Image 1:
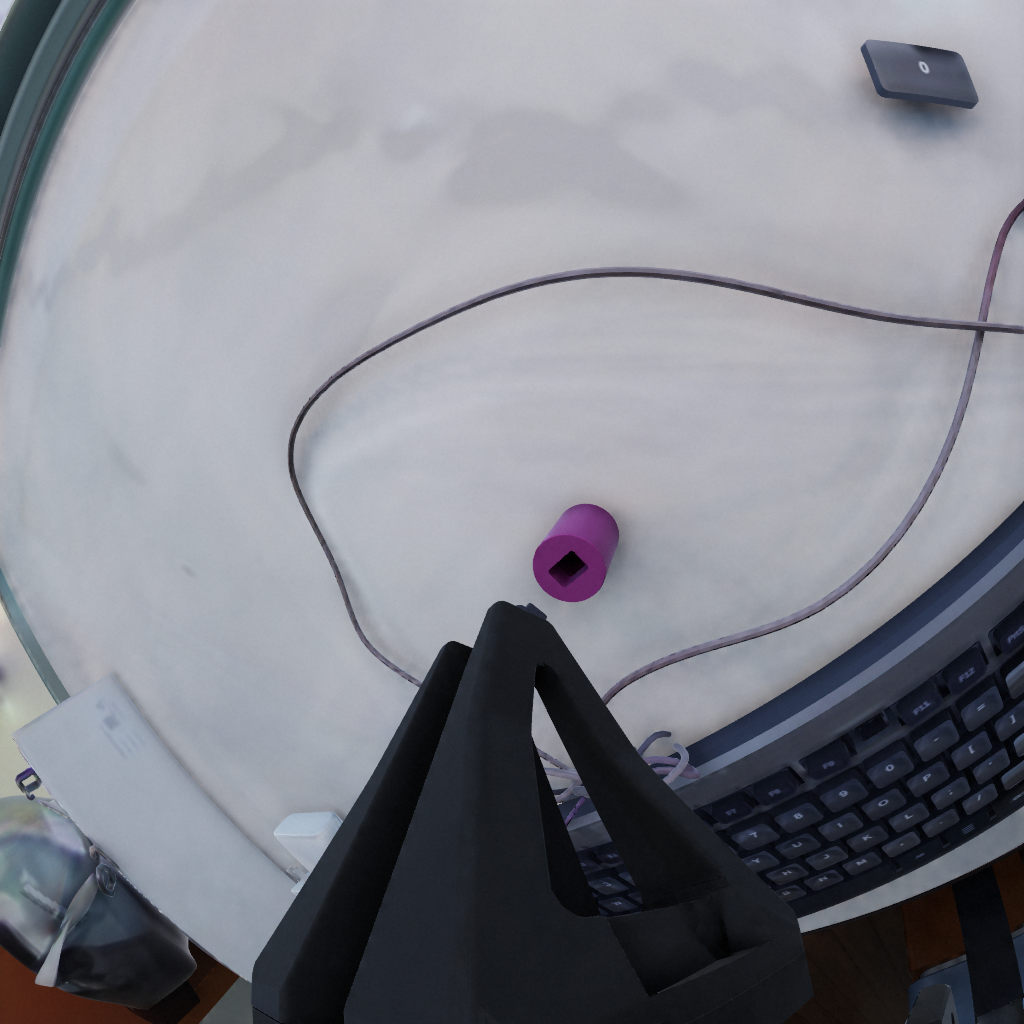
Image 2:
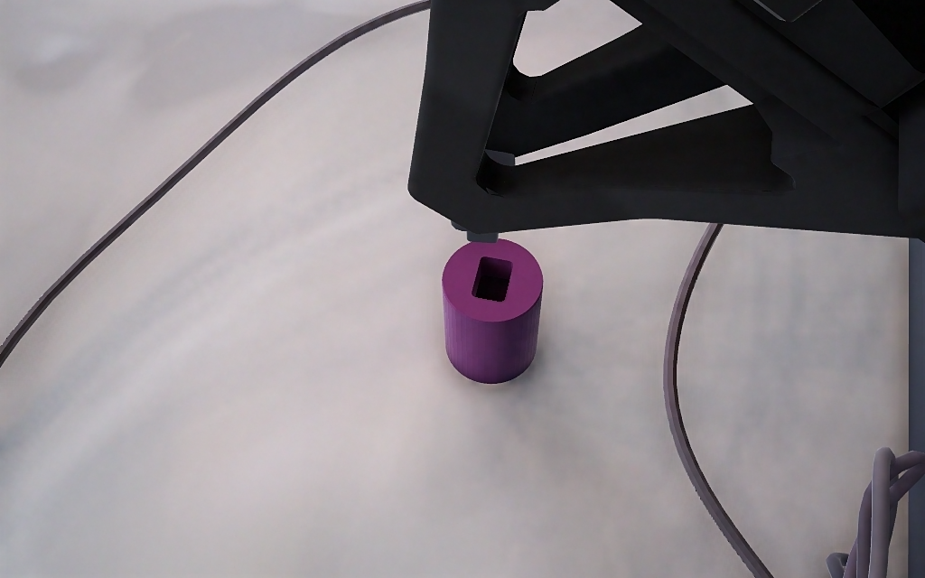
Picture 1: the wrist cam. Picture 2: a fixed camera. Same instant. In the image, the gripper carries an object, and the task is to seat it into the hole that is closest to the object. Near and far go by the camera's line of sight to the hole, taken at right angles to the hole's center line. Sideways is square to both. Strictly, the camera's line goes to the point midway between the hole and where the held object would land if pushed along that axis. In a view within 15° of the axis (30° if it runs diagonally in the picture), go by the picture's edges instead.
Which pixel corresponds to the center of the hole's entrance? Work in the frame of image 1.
(568, 569)
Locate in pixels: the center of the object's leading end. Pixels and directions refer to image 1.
(528, 620)
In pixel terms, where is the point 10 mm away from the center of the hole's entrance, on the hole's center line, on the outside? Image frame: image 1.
(558, 586)
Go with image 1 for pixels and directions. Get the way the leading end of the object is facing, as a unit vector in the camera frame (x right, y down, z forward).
[0.33, -0.30, 0.89]
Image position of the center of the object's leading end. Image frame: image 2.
(484, 222)
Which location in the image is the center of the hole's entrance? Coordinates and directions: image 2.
(492, 278)
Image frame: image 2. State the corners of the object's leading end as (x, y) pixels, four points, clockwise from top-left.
(470, 202), (501, 204), (497, 243), (466, 241)
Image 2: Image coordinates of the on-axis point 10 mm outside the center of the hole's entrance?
(493, 250)
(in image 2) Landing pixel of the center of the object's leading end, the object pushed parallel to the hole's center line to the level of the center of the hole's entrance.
(483, 295)
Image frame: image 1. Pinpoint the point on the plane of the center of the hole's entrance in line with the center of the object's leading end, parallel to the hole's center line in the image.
(555, 575)
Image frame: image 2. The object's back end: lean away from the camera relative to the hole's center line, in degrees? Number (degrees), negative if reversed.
+0.8
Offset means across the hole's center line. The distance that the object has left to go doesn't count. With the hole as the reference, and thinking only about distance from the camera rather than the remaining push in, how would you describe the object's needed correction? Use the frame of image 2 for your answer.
Further from the camera
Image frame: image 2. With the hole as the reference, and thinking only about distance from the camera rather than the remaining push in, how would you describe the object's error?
Closer to the camera than the target
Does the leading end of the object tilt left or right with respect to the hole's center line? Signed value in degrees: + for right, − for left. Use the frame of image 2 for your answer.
+0.5
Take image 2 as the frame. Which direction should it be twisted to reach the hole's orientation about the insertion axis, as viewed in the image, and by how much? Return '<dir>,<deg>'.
clockwise,7.3
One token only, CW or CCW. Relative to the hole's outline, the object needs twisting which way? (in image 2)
CW
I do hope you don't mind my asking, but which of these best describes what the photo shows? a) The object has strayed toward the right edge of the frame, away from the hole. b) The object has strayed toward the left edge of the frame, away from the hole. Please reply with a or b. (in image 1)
b
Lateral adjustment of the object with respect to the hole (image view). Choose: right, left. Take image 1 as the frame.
Right
